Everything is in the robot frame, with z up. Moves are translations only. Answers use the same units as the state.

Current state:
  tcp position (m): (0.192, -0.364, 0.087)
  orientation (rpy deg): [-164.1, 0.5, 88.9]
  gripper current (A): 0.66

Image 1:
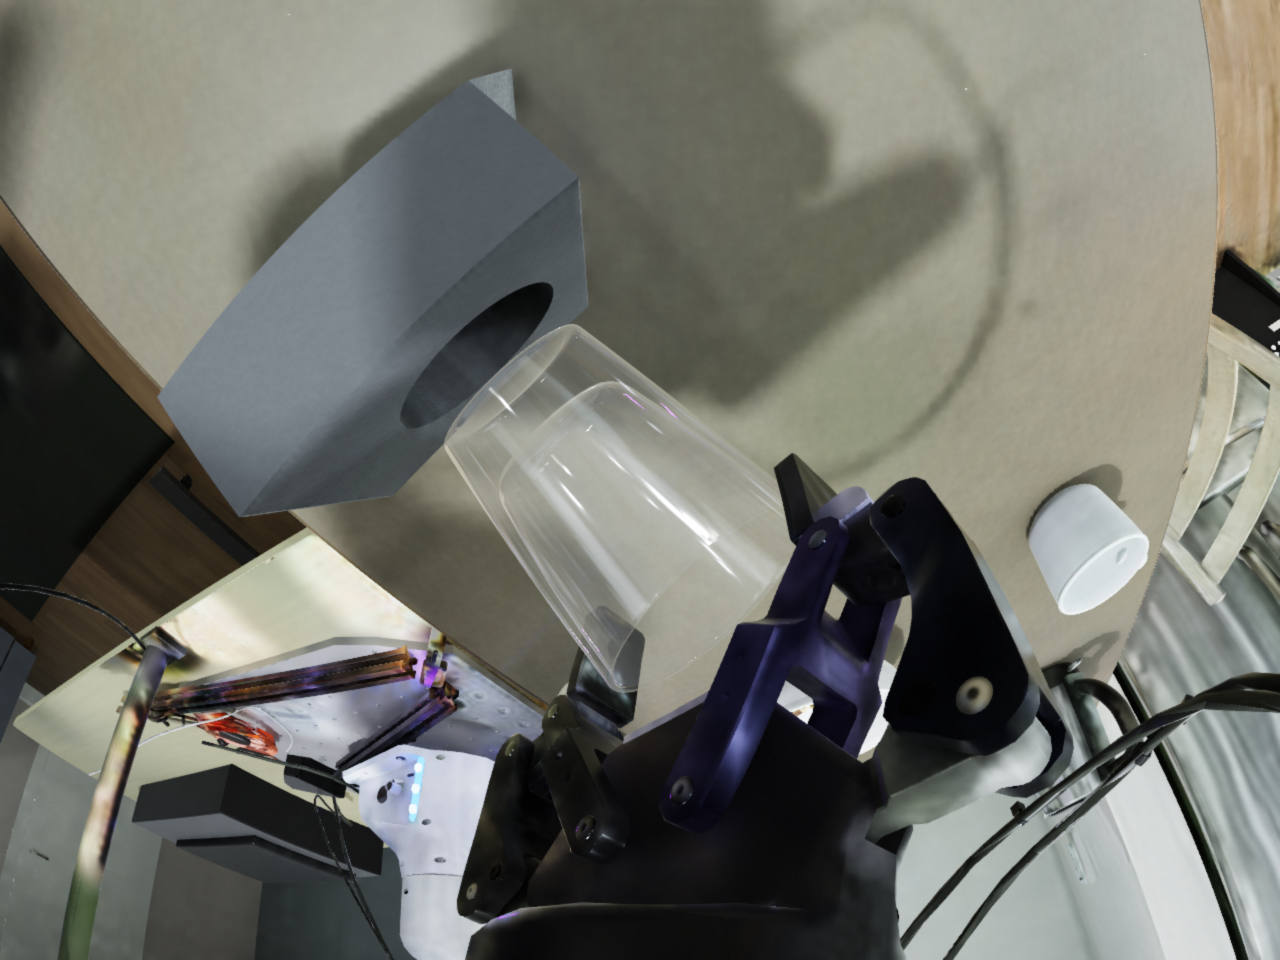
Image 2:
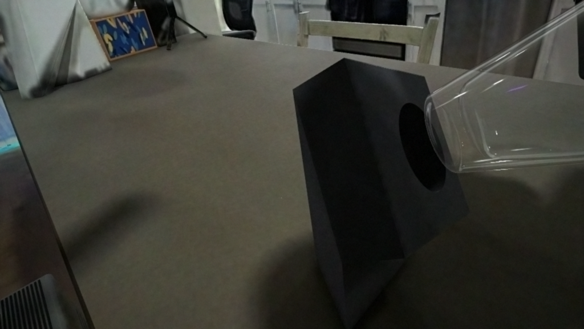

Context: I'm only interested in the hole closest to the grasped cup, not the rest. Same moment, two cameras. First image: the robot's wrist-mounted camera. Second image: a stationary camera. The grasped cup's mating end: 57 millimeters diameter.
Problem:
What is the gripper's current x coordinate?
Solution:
0.192
